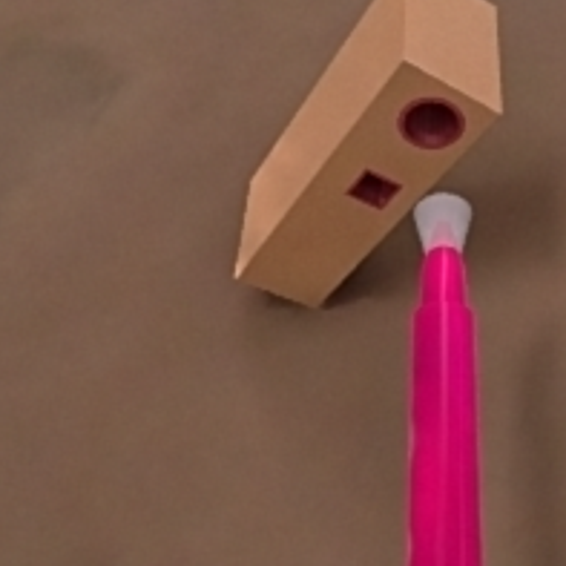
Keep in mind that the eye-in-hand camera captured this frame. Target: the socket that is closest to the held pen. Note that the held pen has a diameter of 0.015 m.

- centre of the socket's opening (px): (431, 124)
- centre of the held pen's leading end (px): (442, 208)
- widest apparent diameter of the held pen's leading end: 54 px
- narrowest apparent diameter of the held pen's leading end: 36 px
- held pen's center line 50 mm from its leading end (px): (443, 372)
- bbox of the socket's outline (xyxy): [403, 101, 458, 145]
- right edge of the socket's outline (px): (459, 124)
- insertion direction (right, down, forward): [0.00, -0.85, 0.53]
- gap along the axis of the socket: 34 mm
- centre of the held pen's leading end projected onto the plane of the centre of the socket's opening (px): (442, 119)
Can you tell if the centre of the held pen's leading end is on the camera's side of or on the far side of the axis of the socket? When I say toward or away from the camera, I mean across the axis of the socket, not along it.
camera's side
